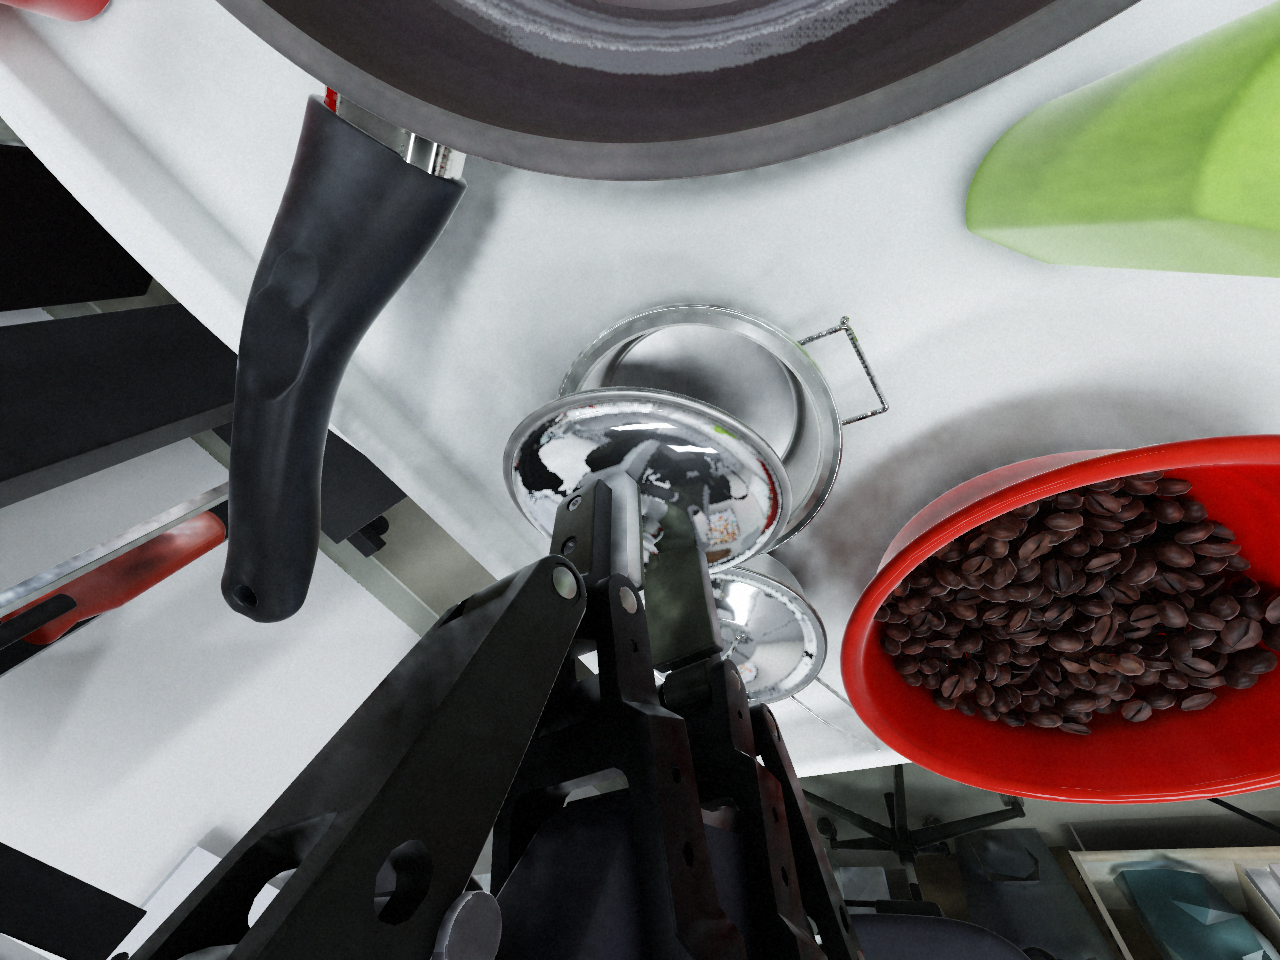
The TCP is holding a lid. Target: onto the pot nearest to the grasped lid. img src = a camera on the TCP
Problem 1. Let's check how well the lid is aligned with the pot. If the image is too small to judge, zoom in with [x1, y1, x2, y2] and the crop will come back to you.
[410, 130, 1030, 750]
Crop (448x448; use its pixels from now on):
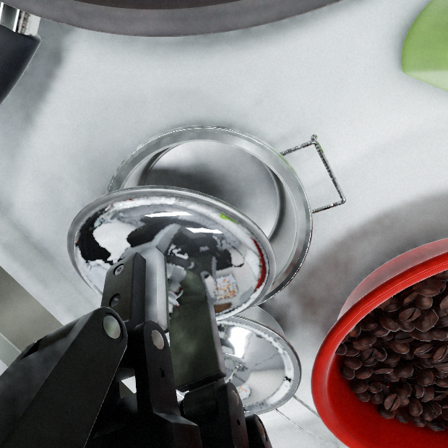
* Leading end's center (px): (168, 267)
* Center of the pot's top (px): (200, 236)
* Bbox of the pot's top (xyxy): [102, 124, 313, 315]
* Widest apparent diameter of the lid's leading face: 210 px
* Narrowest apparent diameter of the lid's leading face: 131 px
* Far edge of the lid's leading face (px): (153, 315)
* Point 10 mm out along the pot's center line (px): (197, 245)
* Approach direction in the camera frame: [0.20, -0.50, 0.84]
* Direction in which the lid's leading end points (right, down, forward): [0.15, -0.75, 0.64]
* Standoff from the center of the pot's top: 16.9 mm
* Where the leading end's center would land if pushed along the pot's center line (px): (175, 250)

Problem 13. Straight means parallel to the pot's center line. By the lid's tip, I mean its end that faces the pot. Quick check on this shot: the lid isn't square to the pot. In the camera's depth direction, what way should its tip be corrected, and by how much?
Away from the camera, 17°

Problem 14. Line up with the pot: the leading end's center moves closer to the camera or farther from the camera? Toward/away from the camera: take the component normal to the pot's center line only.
Closer

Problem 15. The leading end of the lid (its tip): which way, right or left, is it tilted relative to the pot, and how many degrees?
Left, 7°

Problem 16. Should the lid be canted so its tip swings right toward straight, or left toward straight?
Right
